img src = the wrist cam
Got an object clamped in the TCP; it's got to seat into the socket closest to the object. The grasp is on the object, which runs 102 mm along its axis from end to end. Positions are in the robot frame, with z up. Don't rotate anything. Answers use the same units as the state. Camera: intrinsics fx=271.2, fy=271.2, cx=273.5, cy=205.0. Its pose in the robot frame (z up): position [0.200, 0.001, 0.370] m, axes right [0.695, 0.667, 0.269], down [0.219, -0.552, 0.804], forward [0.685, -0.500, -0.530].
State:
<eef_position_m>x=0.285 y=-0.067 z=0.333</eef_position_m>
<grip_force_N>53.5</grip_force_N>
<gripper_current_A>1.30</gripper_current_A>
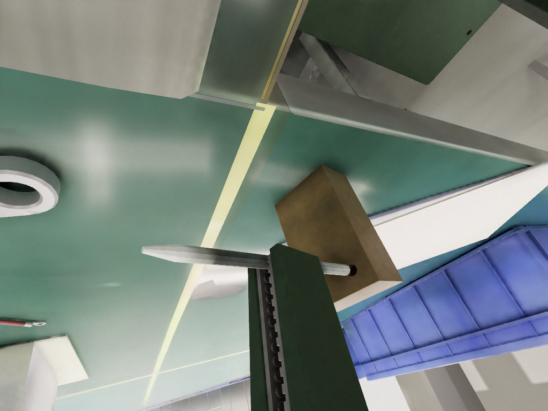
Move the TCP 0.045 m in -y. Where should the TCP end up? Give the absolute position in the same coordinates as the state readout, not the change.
x=0.285 y=-0.112 z=0.333
